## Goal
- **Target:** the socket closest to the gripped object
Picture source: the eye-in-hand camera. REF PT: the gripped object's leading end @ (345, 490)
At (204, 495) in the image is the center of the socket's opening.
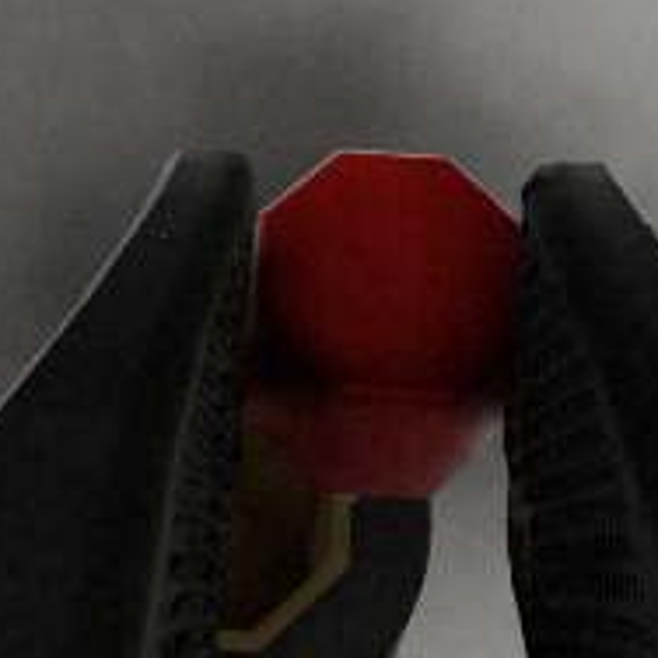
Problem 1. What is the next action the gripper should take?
Move the gripped object 10.7 mm left and 3.2 mm farther from the camera. Then guide it straight in.

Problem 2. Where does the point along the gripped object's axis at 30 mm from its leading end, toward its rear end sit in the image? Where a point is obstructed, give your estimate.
(389, 300)

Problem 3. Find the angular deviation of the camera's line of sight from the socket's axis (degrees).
22°

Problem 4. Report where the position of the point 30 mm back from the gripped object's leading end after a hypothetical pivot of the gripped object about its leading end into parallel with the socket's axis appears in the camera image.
(397, 297)

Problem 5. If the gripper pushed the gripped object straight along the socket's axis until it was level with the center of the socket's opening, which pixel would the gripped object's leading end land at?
(326, 562)

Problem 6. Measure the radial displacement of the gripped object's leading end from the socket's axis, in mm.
11.2 mm
